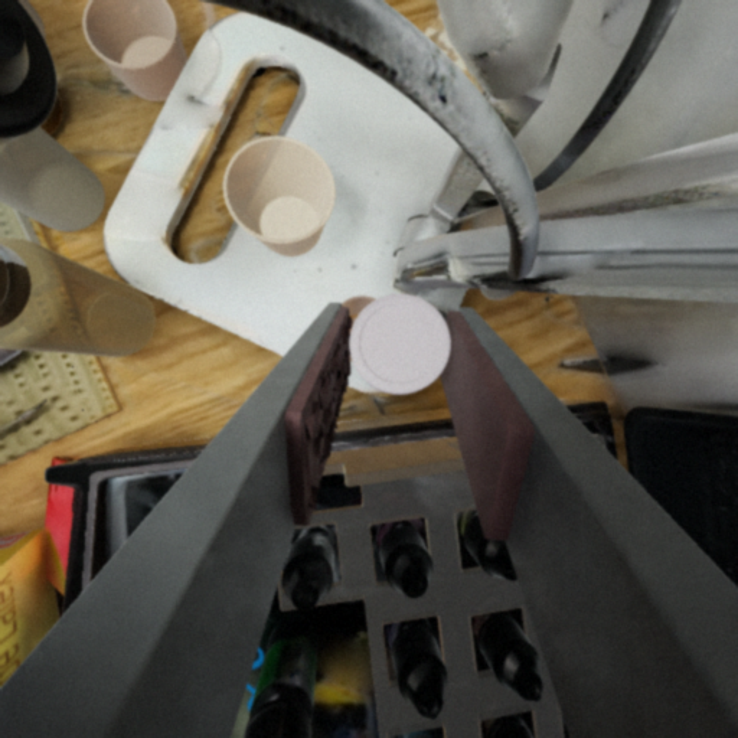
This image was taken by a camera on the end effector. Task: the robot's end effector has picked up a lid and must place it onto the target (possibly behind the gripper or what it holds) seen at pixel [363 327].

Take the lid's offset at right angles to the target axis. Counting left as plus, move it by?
6 mm

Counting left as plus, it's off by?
-6 mm

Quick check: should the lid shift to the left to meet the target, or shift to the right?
It should shift to the left.

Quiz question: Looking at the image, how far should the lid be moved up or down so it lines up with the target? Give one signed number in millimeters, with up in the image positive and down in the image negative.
+10 mm
